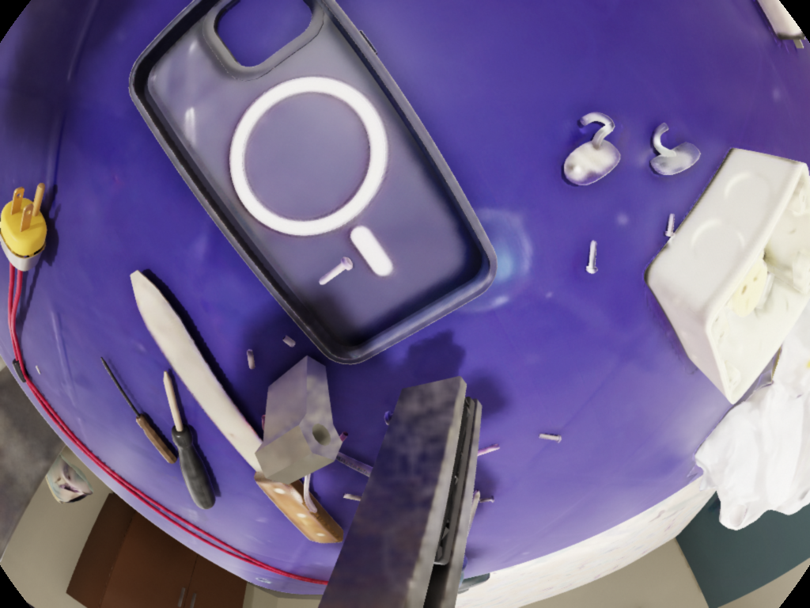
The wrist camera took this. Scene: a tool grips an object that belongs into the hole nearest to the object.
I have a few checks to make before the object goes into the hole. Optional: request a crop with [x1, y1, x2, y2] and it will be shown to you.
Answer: [290, 390, 410, 510]
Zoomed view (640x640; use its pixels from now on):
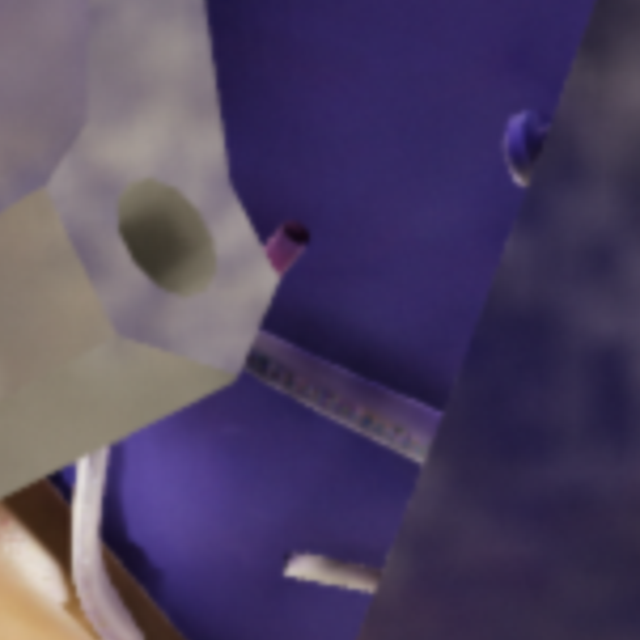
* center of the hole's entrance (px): (167, 236)
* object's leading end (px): (519, 158)
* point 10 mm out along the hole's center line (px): (266, 176)
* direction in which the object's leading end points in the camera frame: [-0.84, 0.44, 0.31]
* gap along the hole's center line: 28 mm
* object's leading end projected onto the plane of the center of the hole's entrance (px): (204, 338)
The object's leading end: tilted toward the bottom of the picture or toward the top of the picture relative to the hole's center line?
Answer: up
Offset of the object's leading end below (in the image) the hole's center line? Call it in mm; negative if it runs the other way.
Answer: 7
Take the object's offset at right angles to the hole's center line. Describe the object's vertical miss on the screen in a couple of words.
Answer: Too far down
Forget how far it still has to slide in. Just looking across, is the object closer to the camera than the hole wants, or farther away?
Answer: closer
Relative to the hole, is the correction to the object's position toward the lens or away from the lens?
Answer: Away from the lens
